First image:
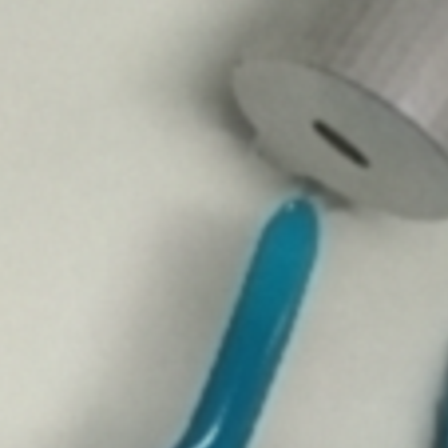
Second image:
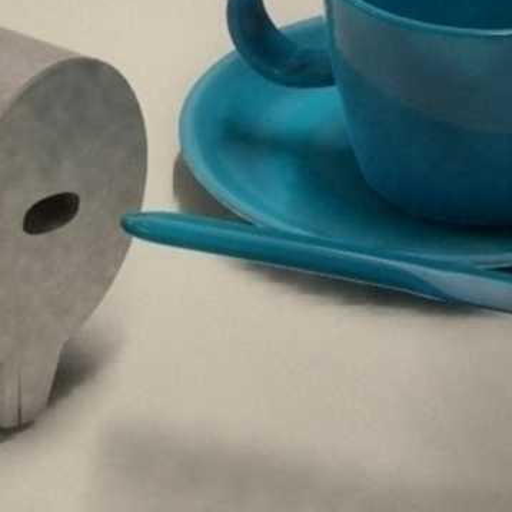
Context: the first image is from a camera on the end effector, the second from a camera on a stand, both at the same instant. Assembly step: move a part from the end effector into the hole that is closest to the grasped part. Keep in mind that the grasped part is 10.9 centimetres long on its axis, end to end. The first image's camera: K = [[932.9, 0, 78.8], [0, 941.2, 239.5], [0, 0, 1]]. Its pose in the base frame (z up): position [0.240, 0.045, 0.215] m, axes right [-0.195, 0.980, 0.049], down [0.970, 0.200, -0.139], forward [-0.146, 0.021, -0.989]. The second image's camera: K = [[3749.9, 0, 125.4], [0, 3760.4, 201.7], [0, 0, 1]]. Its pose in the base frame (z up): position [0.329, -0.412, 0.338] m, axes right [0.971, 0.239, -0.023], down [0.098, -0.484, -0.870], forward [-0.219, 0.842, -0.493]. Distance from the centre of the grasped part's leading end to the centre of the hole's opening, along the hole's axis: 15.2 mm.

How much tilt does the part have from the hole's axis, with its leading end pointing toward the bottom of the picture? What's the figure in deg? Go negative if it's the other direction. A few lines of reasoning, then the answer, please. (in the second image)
Leading end at (124, 220)
50 mm back along its center line: (417, 274)
If it were straight, that would be at (383, 316)
The difference has a component of 51.7 px toward the top of the picture
At about 6.54 px/mm, that's 51.7 / 6.54 = 7.9 mm
Its back end leans asin(7.9 / 50) = 9° that way, so its leading end points toward the bottom of the picture
=> 9

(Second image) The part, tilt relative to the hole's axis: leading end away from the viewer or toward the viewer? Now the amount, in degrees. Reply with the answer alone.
Toward, 9°

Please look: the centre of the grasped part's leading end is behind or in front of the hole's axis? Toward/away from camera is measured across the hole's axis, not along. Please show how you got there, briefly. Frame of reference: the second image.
The second image: leading end at (124, 220), hole at (51, 213)
The first image: leading end at (304, 201), hole at (341, 144)
Let g be the gap along the axis, d the offset away from the second image's camera, and s the offset downward in the second image
s ≈ -3.0 mm
In the second image it looks 11.3 mm out along the axis: 0.83 g + 0.56 d = 11.3
In the first image it looks 0.4 mm across the axis (right is positive): 0.72 d - 0.7 s = 0.4
Solving: g = 15.2 mm, d = -2.4 mm
=> In front

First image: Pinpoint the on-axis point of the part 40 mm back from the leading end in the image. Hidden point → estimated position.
(232, 398)

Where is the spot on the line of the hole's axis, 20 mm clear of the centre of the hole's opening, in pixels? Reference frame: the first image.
(286, 225)

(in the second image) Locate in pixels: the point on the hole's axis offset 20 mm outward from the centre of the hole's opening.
(149, 249)

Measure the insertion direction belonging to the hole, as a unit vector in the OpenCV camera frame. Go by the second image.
[-0.79, -0.29, 0.54]

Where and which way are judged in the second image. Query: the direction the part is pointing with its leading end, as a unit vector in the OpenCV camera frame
[-0.90, -0.16, 0.39]

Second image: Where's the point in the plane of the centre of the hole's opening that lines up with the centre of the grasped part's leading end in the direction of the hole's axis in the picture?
(50, 193)

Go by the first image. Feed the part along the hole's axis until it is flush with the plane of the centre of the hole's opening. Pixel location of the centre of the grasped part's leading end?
(347, 139)
